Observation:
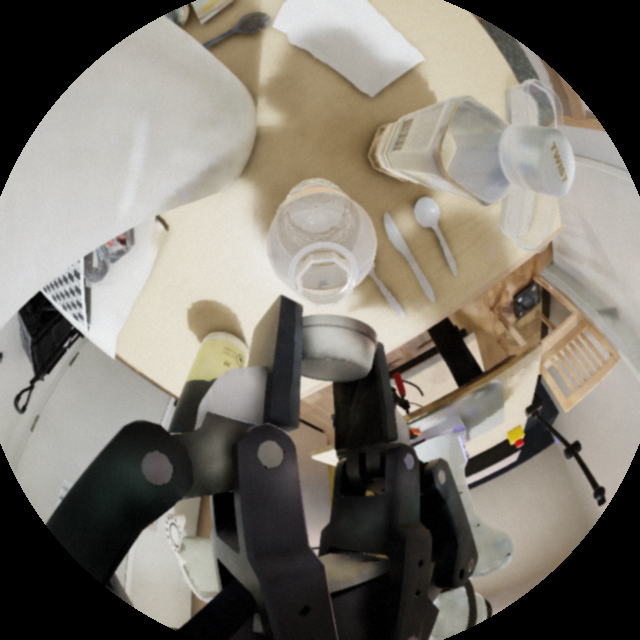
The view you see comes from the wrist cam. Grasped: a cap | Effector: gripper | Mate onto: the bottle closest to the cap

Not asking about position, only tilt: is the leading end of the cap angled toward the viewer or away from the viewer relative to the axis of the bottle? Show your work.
If it were straight, the cap would be seen about 42° from end-on
It's seen about 64° from end-on
Its back end leans 64 - 42 = 22° away from the viewer, so its leading end points toward the viewer
So: toward
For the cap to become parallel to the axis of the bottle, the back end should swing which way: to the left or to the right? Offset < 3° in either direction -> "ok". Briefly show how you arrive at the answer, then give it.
Leading end at (330,337)
10 mm back along its center line: (327,366)
If it were straight, that would be at (333,360)
The difference has a component of 6.5 px to the left
At about 3.35 px/mm, that's 6.5 / 3.35 = 1.9 mm
Its back end leans asin(1.9 / 10) = 11° that way, so its leading end points to the right
So: right
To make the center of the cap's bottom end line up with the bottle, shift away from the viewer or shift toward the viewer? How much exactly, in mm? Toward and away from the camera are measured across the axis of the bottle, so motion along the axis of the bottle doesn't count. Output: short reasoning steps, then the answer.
Leading end at (330,337), bottle at (325,284)
Gap along the axis ≈ 28.6 mm
Pushed straight on, it lands at (325,292)
Its miss has a component of 7.7 px away from the viewer
Scale that way ≈ 2.08 px/mm
Offset = 7.7 / 2.08 = 3.7 mm
So: toward, 3.7 mm
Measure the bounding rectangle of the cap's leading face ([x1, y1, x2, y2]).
[285, 313, 377, 354]
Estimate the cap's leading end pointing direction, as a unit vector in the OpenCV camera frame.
[0.11, -0.86, 0.49]
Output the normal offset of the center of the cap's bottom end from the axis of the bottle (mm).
3.7 mm
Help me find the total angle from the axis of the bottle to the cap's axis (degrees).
25°
